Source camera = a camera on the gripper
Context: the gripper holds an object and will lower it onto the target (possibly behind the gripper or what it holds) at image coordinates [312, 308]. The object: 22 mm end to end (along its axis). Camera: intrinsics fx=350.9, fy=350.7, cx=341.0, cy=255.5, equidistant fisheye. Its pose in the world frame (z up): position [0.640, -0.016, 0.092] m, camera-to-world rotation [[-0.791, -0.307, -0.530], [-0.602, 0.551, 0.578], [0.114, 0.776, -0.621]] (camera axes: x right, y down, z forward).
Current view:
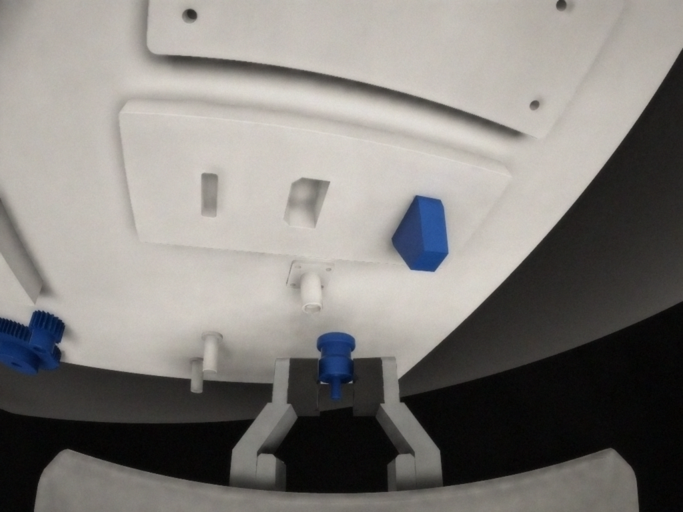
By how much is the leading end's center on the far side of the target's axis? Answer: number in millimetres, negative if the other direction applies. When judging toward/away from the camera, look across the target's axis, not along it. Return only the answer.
0.2
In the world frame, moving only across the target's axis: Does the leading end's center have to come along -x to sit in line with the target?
no
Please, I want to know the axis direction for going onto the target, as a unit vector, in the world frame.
[0.00, 0.00, -1.00]
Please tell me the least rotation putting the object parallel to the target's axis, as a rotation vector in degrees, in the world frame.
[4, -5, 0]
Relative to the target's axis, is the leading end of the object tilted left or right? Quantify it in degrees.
6° right
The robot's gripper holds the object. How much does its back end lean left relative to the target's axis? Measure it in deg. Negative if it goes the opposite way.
6
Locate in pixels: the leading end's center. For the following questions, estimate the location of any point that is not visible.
(336, 340)
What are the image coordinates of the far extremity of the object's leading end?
(336, 347)
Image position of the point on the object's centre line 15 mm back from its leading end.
(335, 378)
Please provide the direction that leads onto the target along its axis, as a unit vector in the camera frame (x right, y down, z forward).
[-0.11, -0.78, 0.62]
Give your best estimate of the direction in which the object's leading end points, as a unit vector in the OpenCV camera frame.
[0.00, -0.78, 0.62]
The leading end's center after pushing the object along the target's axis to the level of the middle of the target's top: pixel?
(332, 307)
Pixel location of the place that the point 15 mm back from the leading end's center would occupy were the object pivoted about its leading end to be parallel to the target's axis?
(340, 378)
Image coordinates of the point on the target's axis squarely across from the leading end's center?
(315, 341)
